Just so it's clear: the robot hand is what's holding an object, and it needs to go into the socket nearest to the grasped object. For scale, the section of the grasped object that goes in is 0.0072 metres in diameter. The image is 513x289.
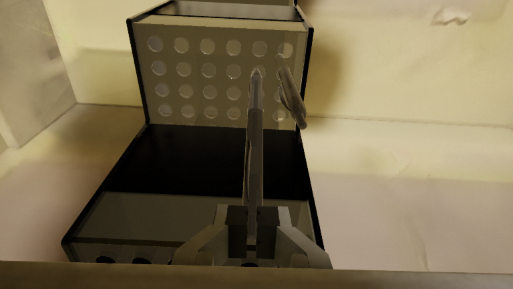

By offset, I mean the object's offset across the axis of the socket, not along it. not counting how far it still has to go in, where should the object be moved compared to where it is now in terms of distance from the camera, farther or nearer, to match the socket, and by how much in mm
farther, 4 mm
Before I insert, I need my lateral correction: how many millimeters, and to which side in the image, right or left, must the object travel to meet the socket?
2 mm, right
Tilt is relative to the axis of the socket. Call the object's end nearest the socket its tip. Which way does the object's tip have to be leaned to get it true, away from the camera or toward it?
Away
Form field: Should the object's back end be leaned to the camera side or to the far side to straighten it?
The back end should be leaned 11.7° to the camera side.
